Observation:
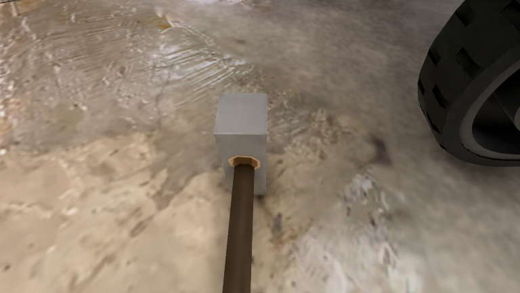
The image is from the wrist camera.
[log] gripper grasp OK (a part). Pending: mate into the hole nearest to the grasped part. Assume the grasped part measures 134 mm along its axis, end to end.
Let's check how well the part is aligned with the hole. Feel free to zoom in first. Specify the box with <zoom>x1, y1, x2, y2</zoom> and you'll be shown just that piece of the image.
<zoom>190, 120, 290, 220</zoom>
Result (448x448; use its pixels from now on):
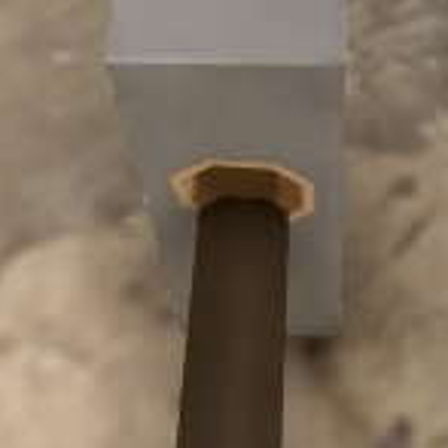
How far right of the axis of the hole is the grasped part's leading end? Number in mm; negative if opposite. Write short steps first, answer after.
Leading end at [244, 217], hole at [243, 194]
Gap along the axis ≈ 0.4 mm
Pushed straight in, it lands at [244, 215]
Its miss has a component of 2.8 px right
Scale that way ≈ 8.16 px/mm
Offset = 2.8 / 8.16 = 0.3 mm
=> +0.3
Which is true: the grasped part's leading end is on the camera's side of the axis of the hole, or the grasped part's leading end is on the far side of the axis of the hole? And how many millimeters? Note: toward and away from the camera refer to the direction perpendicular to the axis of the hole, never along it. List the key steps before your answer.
Leading end at [244, 217], hole at [243, 194]
Gap along the axis ≈ 0.4 mm
Pushed straight in, it lands at [244, 215]
Its miss has a component of 20.2 px away from the camera
Scale that way ≈ 4.07 px/mm
Offset = 20.2 / 4.07 = 5.0 mm
=> Far side, 5.0 mm
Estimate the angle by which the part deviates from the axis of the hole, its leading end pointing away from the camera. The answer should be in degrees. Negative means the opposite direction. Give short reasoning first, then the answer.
If it were straight, the part would be seen about 61° from end-on
It's seen about 57° from end-on
Its tail end leans 61 - 57 = 4° towards the camera, so its leading end points away from the camera
=> +4
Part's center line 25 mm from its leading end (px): [232, 407]
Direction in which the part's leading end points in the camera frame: [0.02, -0.78, 0.62]
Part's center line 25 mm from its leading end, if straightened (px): [230, 413]
